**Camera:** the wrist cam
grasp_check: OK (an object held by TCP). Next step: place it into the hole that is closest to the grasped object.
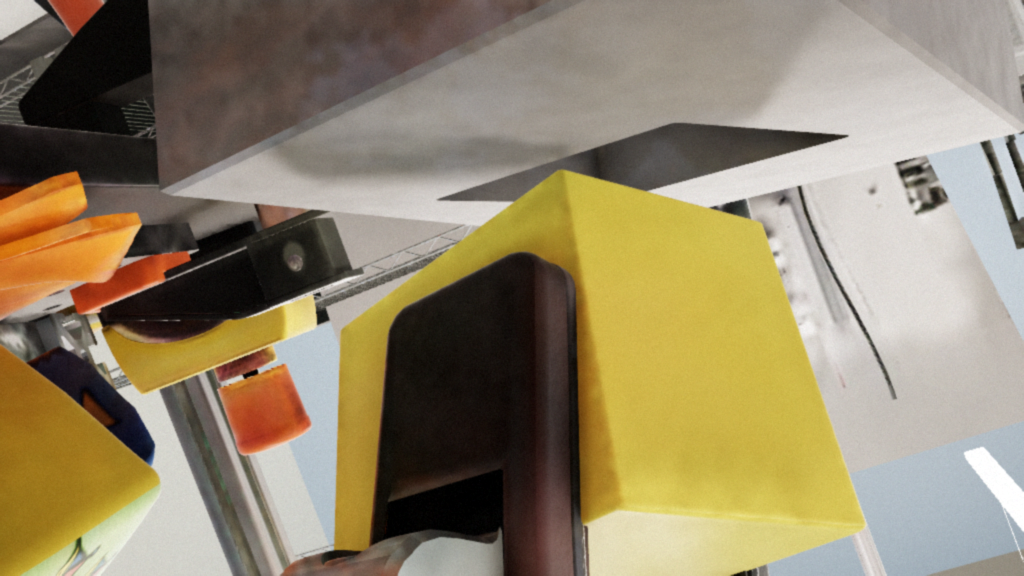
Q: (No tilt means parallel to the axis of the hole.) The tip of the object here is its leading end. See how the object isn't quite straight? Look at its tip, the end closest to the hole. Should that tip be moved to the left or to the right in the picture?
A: Right
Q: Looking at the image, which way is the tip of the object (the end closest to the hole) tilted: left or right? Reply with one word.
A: left
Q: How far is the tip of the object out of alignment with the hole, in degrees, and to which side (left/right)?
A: 4.1 degrees, left
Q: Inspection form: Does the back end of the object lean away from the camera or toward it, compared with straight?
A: The back end leans 28.8° toward the camera.
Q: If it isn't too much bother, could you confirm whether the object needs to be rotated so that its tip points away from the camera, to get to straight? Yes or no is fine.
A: No
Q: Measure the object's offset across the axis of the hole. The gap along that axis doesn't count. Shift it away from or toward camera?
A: Away
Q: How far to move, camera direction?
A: 10.6 mm away from the camera.
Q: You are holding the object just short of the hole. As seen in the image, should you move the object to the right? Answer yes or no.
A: Yes
